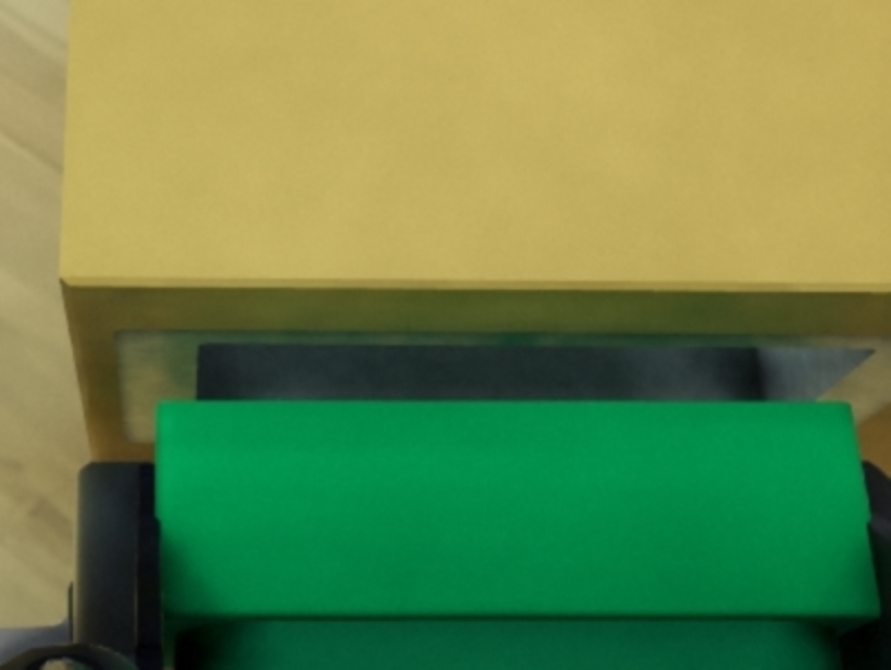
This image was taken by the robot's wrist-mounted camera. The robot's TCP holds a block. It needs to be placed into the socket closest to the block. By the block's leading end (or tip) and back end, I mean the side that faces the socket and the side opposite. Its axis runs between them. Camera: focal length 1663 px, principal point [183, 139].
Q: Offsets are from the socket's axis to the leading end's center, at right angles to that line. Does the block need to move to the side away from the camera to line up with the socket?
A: Yes
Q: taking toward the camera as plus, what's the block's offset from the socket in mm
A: +5.0 mm
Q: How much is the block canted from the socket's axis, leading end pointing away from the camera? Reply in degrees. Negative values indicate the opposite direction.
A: 0
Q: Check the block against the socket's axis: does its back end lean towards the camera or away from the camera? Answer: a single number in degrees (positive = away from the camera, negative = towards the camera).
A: 0
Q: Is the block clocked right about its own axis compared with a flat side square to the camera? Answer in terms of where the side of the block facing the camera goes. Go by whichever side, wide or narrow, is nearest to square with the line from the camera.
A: yes
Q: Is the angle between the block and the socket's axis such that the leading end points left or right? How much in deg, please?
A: 1 deg left
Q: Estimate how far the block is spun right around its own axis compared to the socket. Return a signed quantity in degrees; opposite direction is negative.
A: 0
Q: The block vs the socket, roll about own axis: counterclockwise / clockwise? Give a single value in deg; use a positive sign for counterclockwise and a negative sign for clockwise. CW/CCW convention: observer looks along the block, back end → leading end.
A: 0
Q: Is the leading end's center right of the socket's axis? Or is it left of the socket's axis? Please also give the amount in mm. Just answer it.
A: 3.5 mm left
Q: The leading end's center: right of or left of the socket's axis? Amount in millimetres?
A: 3.5 mm left
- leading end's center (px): [476, 446]
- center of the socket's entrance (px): [508, 394]
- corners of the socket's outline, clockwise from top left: [198, 343], [879, 348], [769, 438], [194, 434]
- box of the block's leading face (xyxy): [155, 400, 854, 485]
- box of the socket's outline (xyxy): [194, 343, 879, 438]
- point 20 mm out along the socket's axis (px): [523, 593]
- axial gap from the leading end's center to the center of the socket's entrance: 6.5 mm
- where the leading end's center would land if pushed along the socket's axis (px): [472, 382]
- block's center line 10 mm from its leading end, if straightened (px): [483, 548]
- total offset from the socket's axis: 6.1 mm
